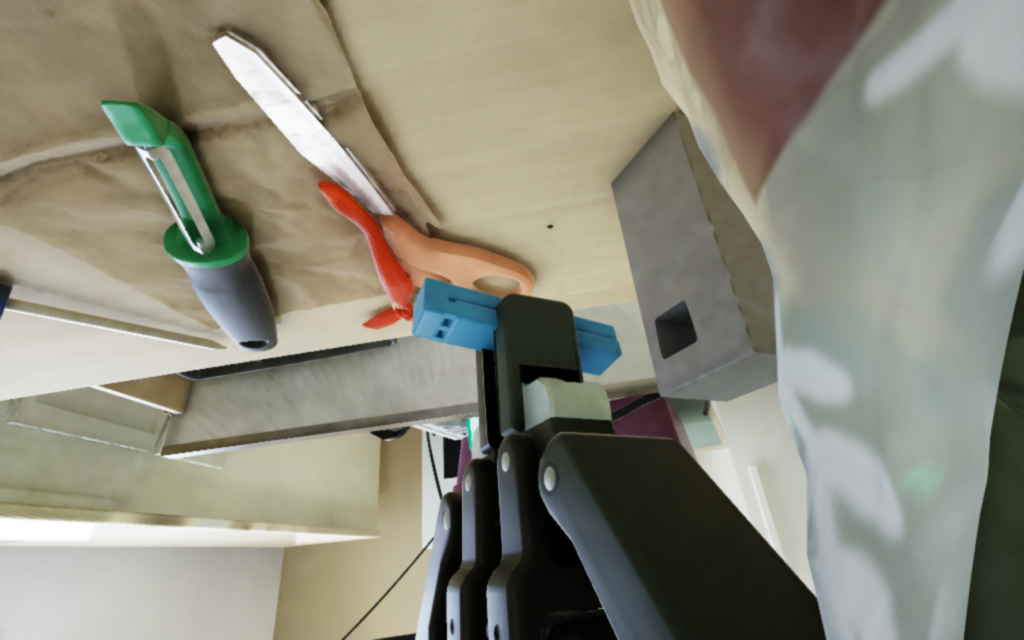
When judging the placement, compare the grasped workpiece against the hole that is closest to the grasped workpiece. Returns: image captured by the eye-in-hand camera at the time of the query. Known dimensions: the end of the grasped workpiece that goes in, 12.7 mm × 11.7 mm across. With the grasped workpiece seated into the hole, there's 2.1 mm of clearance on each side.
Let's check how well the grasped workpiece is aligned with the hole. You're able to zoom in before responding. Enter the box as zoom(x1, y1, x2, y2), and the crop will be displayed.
zoom(570, 260, 770, 460)
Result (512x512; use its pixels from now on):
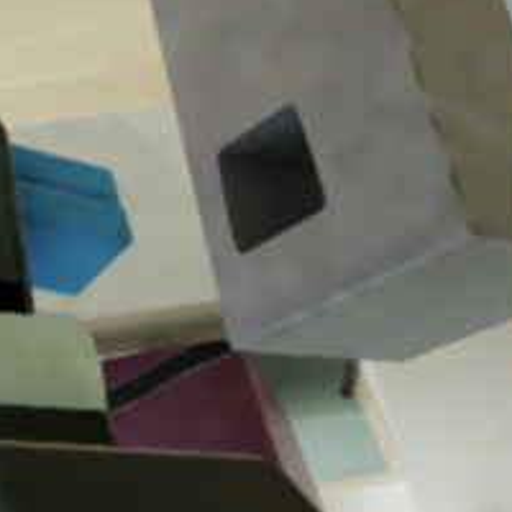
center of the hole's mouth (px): (266, 179)
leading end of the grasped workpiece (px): (100, 234)
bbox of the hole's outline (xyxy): [212, 98, 327, 257]
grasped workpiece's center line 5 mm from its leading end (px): (65, 226)
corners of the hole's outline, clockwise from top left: (212, 154), (296, 98), (327, 207), (237, 257)
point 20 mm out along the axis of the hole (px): (147, 161)
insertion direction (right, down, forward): [0.91, 0.12, 0.40]
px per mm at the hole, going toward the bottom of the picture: 7.4
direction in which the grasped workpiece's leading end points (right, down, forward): [0.91, 0.21, 0.37]
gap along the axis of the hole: 31 mm
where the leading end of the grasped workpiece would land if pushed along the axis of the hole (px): (296, 257)
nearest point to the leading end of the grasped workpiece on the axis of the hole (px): (77, 150)
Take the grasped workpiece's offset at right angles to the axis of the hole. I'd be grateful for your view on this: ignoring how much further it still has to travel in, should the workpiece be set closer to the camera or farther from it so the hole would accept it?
farther
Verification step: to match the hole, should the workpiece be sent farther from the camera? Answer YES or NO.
YES
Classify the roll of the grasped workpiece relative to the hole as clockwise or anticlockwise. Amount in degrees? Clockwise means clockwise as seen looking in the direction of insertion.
anticlockwise, 12°
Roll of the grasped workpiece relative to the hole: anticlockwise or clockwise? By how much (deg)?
anticlockwise, 12°
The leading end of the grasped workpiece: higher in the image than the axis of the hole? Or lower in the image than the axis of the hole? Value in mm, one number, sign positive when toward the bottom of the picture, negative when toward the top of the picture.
10
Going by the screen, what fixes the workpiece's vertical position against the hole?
Bring it higher
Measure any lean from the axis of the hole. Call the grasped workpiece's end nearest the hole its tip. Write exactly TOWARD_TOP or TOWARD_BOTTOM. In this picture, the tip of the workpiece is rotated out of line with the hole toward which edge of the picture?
TOWARD_BOTTOM
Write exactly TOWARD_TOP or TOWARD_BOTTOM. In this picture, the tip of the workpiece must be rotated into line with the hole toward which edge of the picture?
TOWARD_TOP
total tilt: 5°
